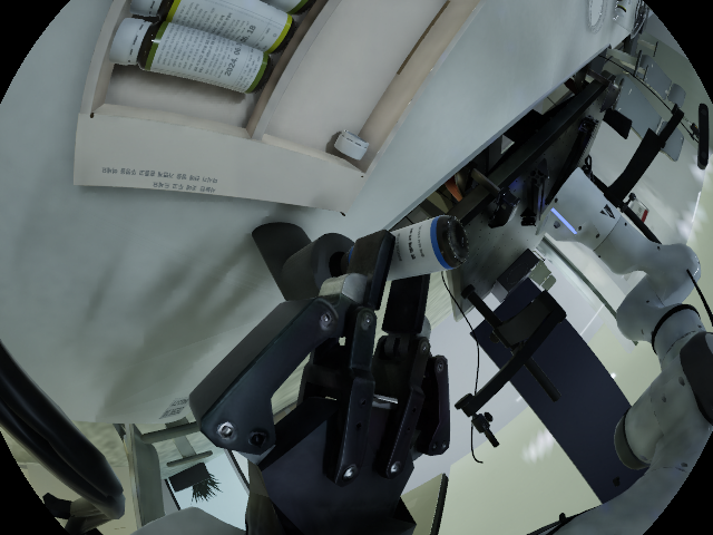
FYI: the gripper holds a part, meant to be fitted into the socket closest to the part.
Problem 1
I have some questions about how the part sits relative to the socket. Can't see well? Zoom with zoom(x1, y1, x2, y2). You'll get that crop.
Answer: zoom(300, 130, 510, 340)
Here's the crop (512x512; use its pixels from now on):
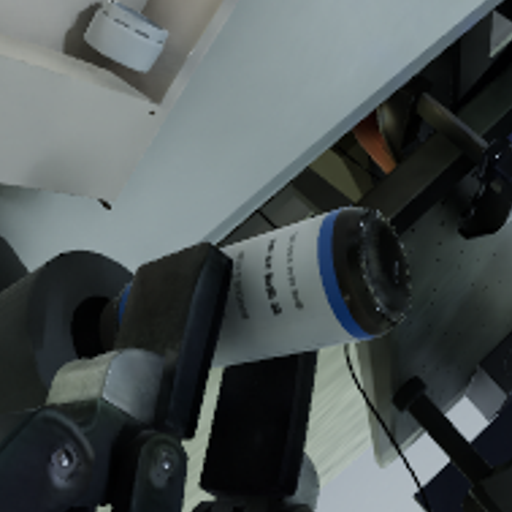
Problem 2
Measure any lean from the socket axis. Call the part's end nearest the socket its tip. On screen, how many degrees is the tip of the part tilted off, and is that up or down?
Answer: 7°, up
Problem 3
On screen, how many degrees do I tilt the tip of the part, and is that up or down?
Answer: 7°, down
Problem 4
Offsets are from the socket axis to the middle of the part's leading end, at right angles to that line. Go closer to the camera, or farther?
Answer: Farther.
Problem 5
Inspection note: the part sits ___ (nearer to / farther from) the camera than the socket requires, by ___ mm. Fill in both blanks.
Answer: Nearer to, 1.9 mm
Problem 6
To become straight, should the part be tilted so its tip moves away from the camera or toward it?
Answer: It should be tilted so its tip moves toward the camera.
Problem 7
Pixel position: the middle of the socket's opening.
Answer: (109, 342)
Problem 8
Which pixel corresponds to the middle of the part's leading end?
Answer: (128, 332)
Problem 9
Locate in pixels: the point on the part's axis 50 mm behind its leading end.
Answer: (295, 289)
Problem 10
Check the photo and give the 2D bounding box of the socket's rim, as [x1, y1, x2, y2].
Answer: [71, 295, 144, 389]
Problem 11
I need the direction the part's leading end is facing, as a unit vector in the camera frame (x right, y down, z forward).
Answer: [-0.66, 0.17, 0.73]
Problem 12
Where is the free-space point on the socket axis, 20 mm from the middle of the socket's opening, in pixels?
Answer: (166, 315)
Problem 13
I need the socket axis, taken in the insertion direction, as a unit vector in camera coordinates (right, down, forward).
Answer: [-0.69, 0.32, 0.64]
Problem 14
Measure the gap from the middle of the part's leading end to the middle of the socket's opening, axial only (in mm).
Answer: 8.5 mm
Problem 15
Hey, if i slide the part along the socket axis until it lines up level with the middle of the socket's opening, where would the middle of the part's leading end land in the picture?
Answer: (105, 343)
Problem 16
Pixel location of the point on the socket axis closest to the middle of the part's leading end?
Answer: (132, 331)
